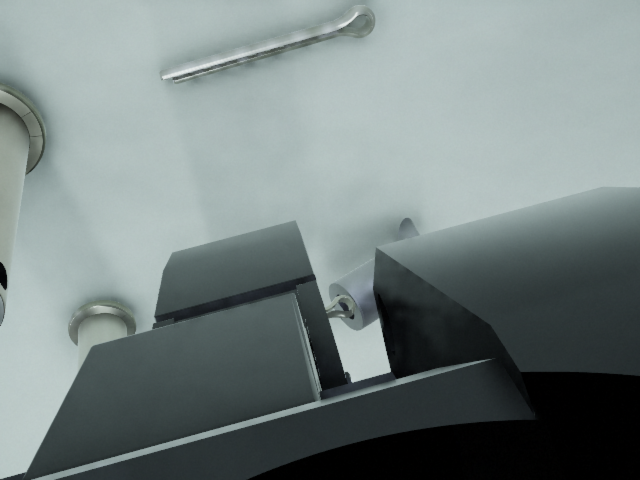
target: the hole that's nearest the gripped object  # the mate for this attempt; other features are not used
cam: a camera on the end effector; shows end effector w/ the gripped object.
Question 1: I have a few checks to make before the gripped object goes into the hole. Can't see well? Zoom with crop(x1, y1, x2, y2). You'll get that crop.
crop(310, 250, 410, 350)
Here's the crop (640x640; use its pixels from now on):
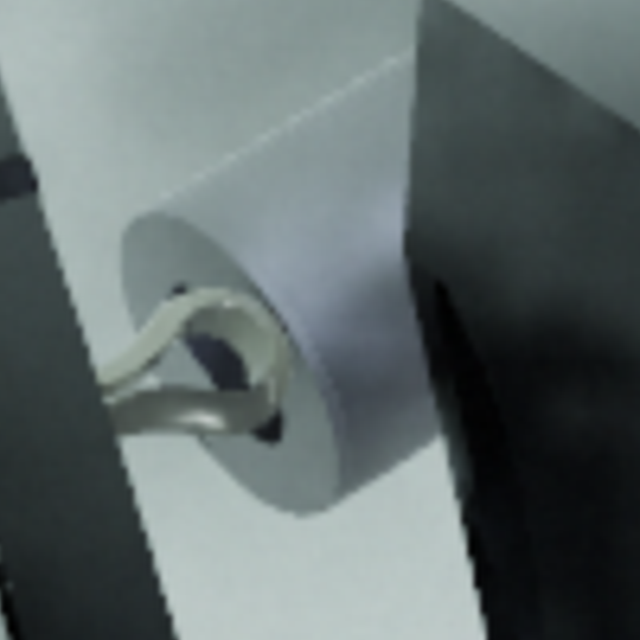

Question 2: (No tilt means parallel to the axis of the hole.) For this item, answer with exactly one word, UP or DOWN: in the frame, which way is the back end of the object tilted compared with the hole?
UP

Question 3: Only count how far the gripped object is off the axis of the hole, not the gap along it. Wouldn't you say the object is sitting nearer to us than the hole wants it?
Yes

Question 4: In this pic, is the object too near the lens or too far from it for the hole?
Too near

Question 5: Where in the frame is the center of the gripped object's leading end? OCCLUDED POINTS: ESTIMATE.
[282, 338]

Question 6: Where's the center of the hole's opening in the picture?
[226, 364]

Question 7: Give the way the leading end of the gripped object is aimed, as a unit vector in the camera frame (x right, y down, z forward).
[0.87, -0.28, 0.39]

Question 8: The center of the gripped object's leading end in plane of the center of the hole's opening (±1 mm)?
Yes

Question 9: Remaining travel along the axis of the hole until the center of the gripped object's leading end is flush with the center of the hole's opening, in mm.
0.1 mm

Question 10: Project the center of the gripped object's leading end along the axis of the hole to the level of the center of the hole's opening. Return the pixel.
[283, 337]
